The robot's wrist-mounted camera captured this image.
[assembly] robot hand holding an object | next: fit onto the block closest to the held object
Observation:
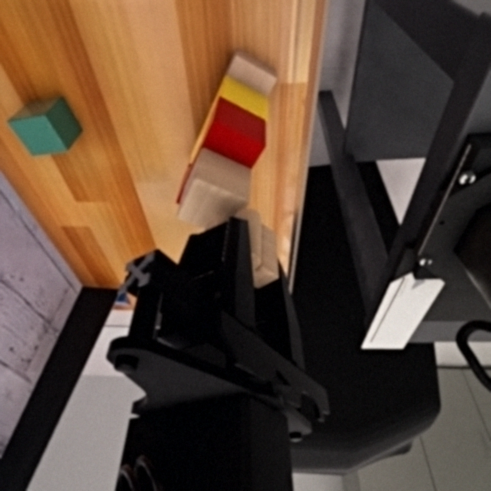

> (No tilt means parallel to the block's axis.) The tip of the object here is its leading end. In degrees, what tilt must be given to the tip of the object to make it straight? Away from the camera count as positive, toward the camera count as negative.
+2°
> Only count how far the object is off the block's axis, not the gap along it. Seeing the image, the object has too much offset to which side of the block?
The right
